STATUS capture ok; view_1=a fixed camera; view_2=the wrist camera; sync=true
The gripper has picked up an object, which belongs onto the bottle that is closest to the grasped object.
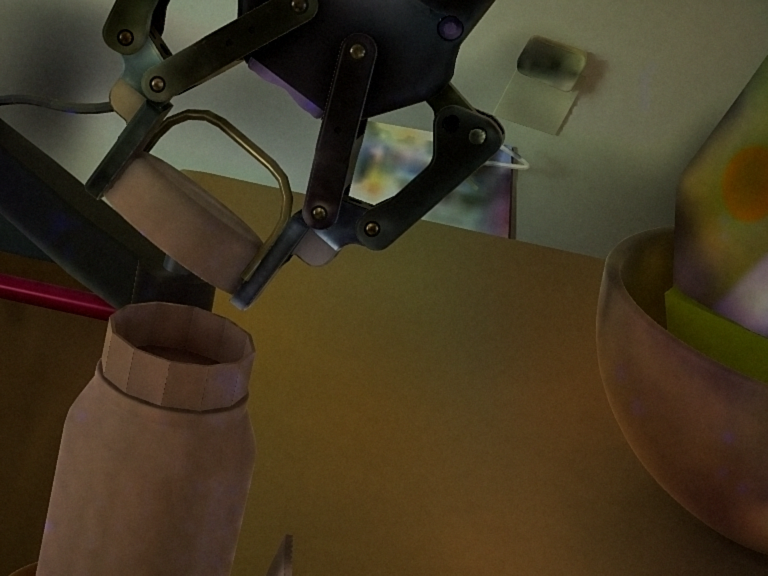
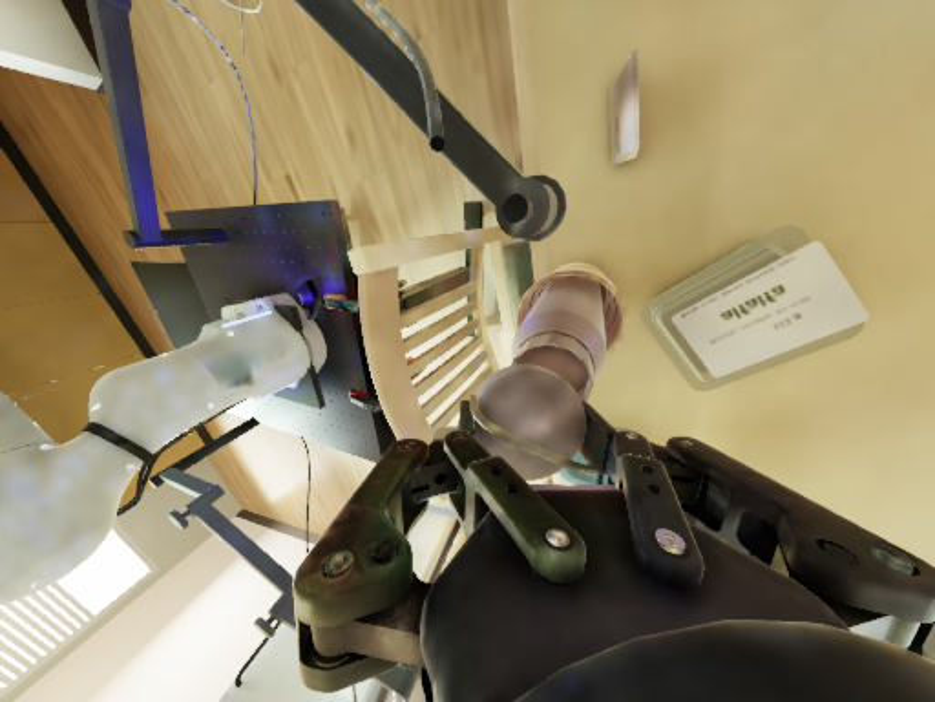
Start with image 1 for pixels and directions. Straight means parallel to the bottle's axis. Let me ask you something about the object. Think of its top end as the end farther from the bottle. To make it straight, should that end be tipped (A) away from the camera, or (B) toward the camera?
B
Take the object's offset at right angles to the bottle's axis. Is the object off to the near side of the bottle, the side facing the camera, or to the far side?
near
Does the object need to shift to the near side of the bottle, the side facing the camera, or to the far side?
far
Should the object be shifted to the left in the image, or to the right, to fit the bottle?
It should be shifted to the right.
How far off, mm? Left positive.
10.7 mm
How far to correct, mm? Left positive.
-10.7 mm
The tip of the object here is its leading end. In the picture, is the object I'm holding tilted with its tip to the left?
Yes
